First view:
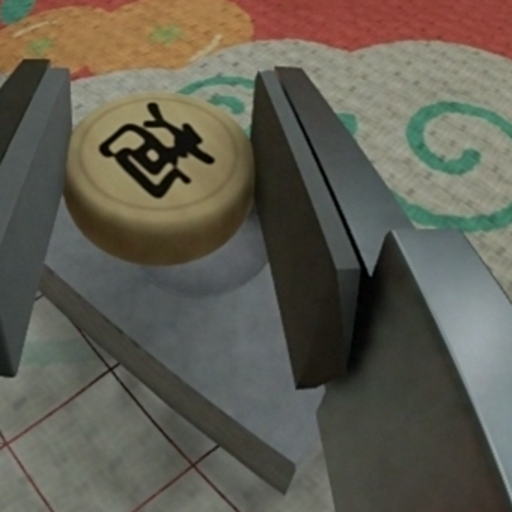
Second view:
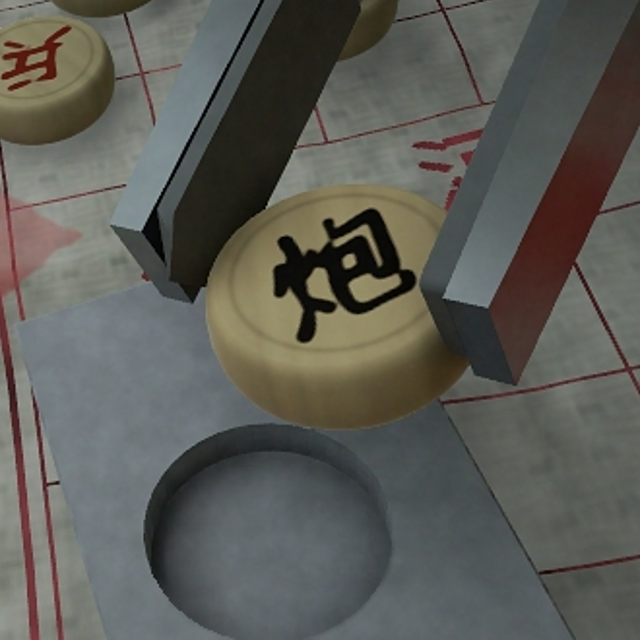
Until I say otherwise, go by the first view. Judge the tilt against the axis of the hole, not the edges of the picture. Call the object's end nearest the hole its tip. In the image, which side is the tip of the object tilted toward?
Left
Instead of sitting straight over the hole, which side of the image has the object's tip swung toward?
Left
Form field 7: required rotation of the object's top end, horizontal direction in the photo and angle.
Left, 8.3°
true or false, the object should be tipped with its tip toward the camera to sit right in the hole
true
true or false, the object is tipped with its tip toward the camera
false
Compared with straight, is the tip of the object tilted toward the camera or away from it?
The tip is tilted 1.6° away from the camera.
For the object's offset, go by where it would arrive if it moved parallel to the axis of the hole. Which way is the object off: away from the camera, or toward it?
toward
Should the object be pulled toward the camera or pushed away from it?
pushed
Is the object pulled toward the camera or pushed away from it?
pulled
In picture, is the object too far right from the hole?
No
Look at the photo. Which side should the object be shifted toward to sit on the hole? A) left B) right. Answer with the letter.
B
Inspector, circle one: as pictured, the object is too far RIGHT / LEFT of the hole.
Left
